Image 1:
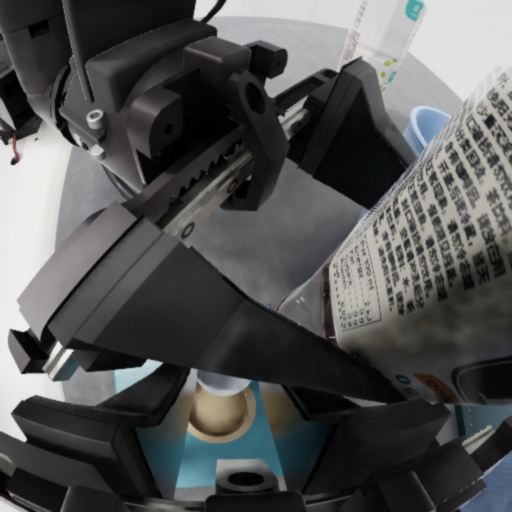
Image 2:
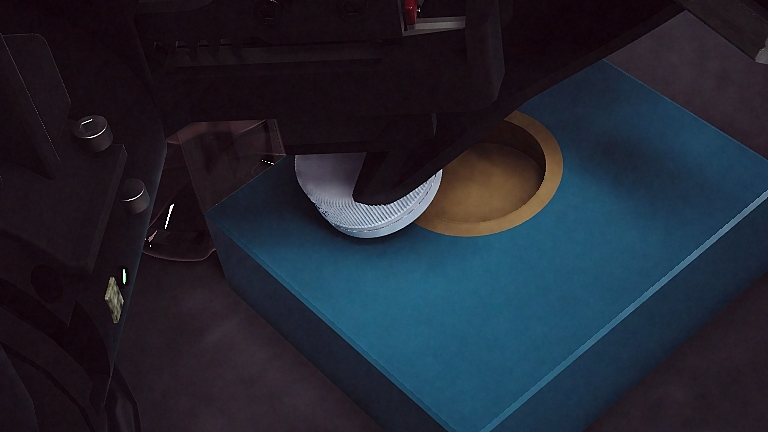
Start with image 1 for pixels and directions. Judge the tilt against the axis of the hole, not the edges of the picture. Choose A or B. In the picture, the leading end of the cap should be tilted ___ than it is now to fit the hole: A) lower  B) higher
B
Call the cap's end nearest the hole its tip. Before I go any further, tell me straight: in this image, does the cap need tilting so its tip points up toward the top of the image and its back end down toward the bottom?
Yes
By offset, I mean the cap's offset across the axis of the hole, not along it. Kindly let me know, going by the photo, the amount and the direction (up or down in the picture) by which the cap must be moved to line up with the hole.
Down, 22.0 mm
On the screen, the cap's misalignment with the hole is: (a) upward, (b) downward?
(a) upward
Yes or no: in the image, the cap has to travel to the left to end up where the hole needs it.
Yes
